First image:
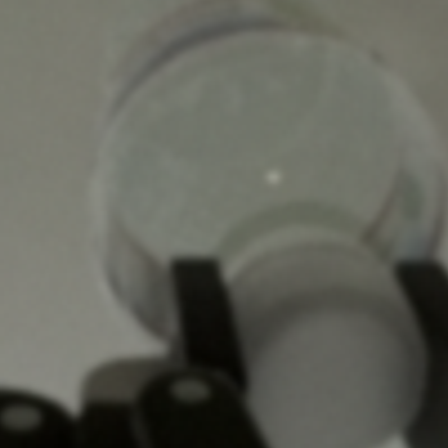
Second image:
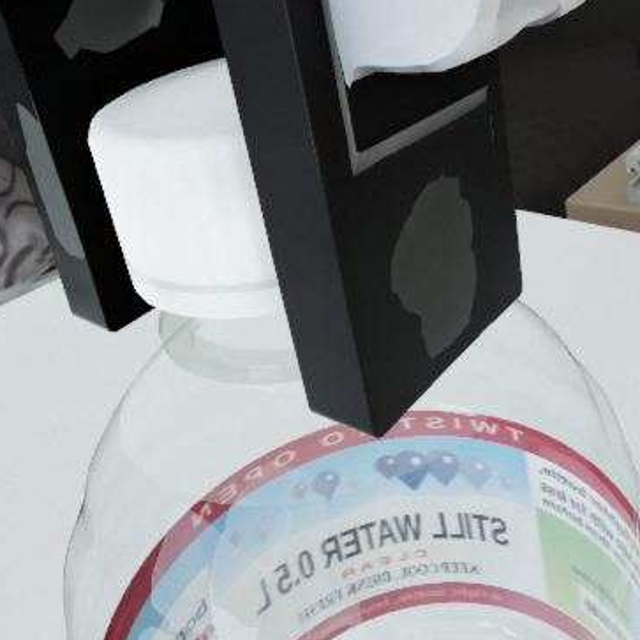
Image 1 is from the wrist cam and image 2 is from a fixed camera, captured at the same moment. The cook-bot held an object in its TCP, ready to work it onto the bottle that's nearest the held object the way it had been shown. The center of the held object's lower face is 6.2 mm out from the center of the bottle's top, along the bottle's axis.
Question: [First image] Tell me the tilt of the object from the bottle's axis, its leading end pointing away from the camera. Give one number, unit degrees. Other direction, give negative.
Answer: -1.9
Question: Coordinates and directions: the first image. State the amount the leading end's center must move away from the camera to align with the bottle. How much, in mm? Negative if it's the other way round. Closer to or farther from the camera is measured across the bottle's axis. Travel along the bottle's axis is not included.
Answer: -2
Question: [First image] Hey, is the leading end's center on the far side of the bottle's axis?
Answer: yes
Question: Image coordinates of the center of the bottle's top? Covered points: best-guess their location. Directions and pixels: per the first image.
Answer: (301, 301)
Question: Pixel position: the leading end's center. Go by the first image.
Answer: (309, 332)
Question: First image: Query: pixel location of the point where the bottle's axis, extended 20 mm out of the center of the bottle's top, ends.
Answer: (320, 363)
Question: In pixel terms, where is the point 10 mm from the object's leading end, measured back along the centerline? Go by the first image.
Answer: (320, 365)
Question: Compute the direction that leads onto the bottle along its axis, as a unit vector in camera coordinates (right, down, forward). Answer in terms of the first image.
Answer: [0.02, -0.34, 0.94]
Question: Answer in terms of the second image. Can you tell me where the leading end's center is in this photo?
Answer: (288, 232)
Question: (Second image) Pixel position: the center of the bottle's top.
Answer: (311, 279)
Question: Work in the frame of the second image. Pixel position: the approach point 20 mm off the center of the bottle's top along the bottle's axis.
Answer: (267, 84)
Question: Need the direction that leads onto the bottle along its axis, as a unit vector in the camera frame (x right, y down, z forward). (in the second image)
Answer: [0.14, 0.93, 0.35]
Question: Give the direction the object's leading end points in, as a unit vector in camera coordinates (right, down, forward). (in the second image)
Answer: [0.14, 0.91, 0.38]
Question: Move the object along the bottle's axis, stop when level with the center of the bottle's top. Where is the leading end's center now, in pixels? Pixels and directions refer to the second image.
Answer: (301, 290)
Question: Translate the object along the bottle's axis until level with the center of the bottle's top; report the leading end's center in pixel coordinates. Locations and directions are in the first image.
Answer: (303, 313)
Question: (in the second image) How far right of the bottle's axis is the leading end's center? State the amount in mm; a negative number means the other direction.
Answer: -1
